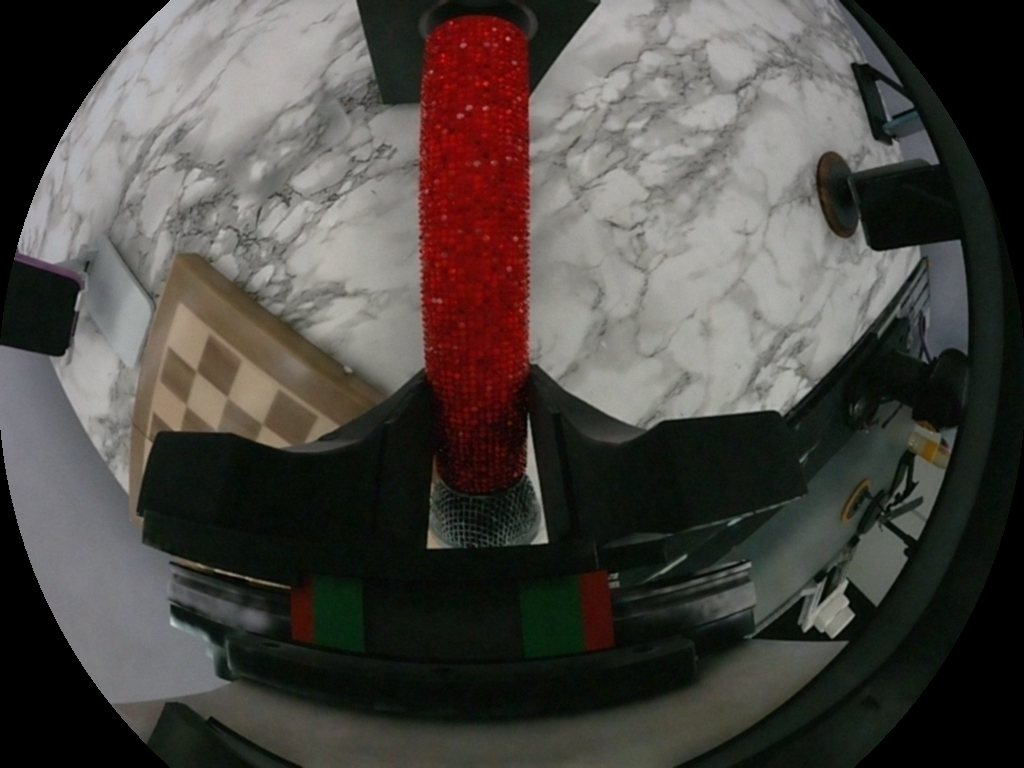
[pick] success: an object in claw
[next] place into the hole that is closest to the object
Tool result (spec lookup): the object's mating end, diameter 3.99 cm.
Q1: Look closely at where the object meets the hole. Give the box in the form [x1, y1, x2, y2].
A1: [230, 0, 790, 560]
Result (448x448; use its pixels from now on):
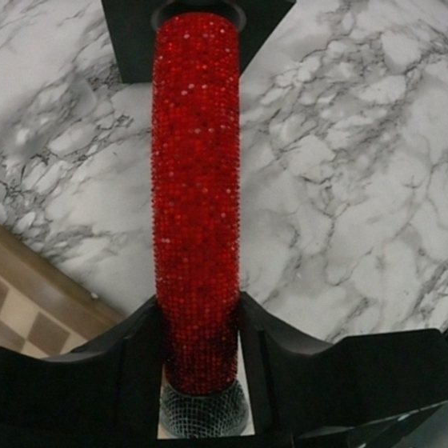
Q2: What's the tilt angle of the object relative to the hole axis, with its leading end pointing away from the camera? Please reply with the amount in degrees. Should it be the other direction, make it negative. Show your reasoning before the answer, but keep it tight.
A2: Leading end at (197, 31)
50 mm back along its center line: (195, 116)
If it were straight, that would be at (194, 116)
The difference has a component of 0.5 px away from the camera
At about 0.68 px/mm, that's 0.5 / 0.68 = 0.7 mm
Its back end leans asin(0.7 / 50) = 1° that way, so its leading end points towards the camera
Final answer: -1
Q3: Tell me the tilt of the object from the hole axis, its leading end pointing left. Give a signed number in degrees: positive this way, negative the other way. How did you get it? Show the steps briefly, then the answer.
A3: Leading end at (197, 31)
50 mm back along its center line: (195, 116)
If it were straight, that would be at (194, 116)
The difference has a component of 0.8 px right
At about 2.22 px/mm, that's 0.8 / 2.22 = 0.4 mm
Its back end leans asin(0.4 / 50) = 0° that way
Final answer: 0
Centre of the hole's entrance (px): (198, 21)
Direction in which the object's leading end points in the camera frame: [0.00, -0.94, -0.34]
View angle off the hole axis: 52°
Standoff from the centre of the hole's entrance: 9.0 mm
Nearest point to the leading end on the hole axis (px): (197, 34)
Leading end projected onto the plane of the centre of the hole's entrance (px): (197, 19)
